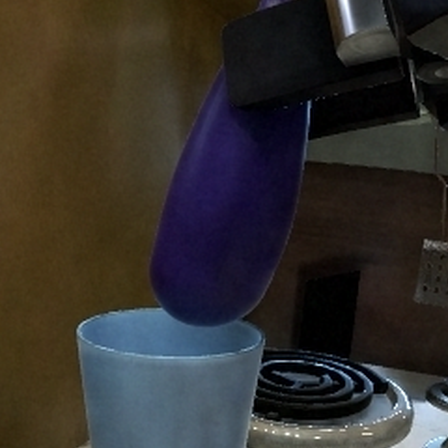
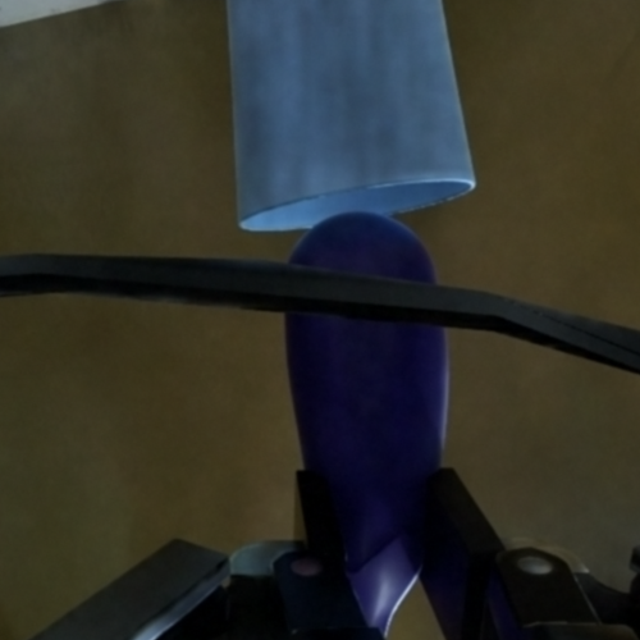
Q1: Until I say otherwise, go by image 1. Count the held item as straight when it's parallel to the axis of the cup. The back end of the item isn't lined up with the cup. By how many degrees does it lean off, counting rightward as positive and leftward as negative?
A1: +11°
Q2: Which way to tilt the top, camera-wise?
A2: Away from the camera.
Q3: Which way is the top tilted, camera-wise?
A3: Toward the camera.
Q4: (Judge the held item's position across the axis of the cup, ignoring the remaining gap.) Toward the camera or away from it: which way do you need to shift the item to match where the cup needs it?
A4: Away
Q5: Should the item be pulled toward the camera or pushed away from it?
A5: pushed
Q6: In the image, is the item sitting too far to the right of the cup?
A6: Yes
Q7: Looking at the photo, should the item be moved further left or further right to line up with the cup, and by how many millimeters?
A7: Further left, 5.5 mm
